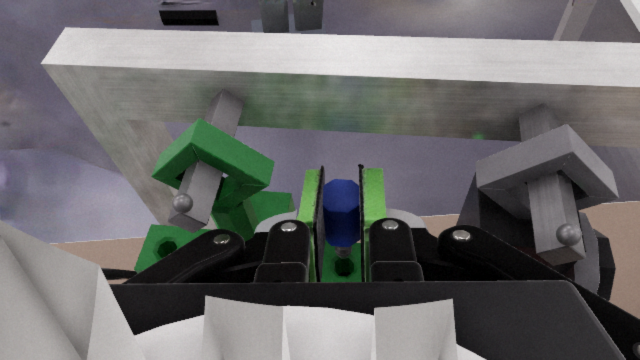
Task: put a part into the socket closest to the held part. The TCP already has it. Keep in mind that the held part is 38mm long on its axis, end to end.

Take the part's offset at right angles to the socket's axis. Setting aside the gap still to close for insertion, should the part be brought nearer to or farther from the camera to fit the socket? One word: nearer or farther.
farther

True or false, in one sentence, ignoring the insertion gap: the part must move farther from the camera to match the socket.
True, it must move farther from the camera.

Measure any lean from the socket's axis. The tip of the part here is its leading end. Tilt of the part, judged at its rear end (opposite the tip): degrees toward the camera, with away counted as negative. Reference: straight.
-8.9°
